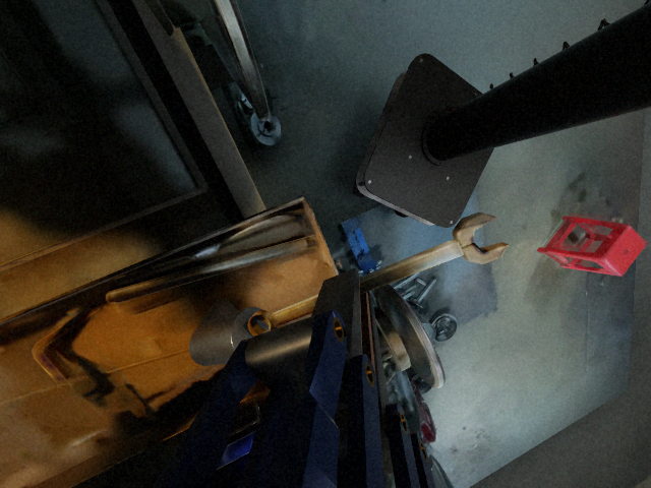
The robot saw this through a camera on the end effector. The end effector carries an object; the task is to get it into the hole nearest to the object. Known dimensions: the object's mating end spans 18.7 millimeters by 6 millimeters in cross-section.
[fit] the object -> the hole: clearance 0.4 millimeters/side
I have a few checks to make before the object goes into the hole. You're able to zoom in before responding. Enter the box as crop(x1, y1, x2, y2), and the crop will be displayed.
crop(200, 250, 350, 400)
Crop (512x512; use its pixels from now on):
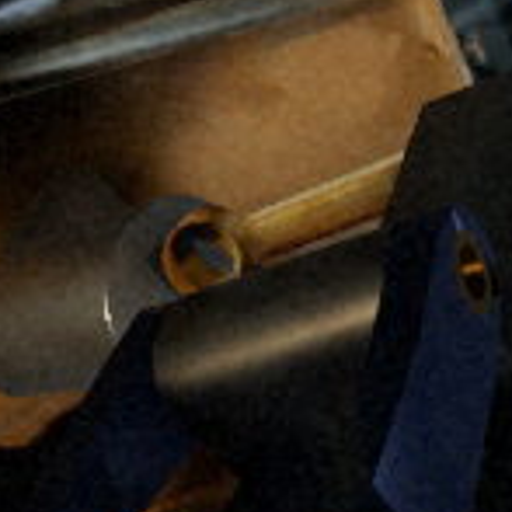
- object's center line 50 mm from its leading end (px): (385, 187)
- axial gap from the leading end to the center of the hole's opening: 6.5 mm
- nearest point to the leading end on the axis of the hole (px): (203, 275)
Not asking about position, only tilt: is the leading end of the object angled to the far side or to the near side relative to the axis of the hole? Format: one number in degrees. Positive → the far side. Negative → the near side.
-9
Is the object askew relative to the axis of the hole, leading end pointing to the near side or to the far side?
near side
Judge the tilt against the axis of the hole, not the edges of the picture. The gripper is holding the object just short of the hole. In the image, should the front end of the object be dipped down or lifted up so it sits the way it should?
up
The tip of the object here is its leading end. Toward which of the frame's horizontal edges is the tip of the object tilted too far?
Toward the bottom edge
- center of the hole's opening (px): (183, 280)
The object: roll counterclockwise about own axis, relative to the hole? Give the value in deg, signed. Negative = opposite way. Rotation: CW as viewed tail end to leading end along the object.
-9
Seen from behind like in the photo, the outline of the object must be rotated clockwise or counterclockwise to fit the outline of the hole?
counterclockwise
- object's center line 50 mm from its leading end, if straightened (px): (369, 225)
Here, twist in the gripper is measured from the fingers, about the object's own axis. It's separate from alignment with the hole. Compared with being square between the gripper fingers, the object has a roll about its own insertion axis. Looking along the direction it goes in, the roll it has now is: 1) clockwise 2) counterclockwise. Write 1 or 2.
1
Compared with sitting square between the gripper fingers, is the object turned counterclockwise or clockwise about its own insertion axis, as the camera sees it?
Clockwise
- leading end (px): (177, 270)
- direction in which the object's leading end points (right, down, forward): [-0.86, 0.43, 0.28]
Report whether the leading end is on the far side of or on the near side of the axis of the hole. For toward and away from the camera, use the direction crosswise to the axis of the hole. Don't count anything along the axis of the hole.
near side
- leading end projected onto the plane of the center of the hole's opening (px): (157, 275)
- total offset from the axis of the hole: 6.6 mm
